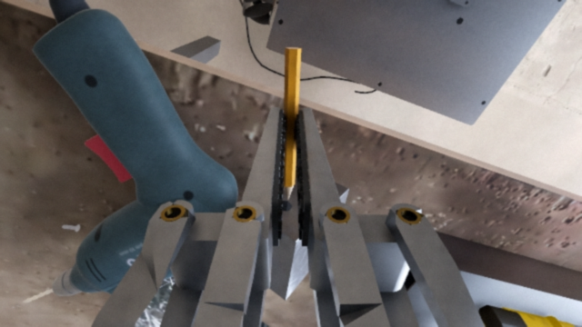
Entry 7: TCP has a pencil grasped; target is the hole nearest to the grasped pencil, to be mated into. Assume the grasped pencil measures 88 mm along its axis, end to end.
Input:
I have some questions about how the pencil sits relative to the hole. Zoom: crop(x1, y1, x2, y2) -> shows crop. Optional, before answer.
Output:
crop(230, 130, 330, 230)
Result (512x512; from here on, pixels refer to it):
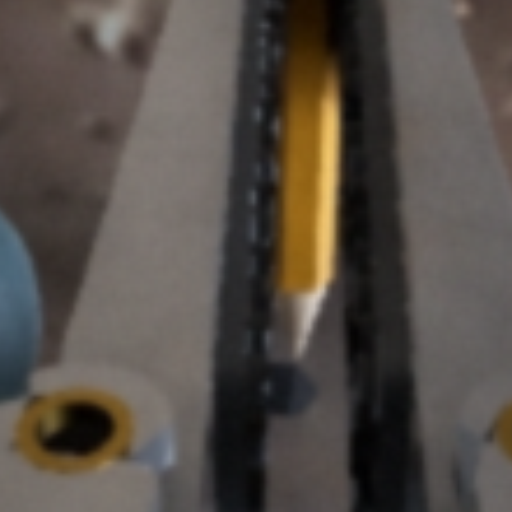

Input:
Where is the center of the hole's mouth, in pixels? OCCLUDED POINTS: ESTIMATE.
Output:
(273, 388)

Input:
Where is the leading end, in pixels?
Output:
(296, 359)

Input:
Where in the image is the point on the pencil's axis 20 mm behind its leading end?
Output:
(301, 218)

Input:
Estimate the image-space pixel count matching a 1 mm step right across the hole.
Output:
8.2

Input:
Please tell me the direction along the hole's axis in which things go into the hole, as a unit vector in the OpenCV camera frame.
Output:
[-0.12, 0.85, 0.51]

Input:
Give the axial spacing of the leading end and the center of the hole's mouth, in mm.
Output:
2.8

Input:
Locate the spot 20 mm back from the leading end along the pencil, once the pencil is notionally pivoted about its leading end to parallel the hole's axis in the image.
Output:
(316, 222)

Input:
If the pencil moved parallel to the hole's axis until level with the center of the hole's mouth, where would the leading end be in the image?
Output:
(293, 377)

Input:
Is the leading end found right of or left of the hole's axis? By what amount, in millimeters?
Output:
2.3 mm right

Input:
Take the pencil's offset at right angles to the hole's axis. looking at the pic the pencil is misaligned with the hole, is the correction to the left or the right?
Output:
to the left

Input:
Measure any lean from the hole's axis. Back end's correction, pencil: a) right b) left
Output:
a

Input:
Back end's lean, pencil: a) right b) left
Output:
b
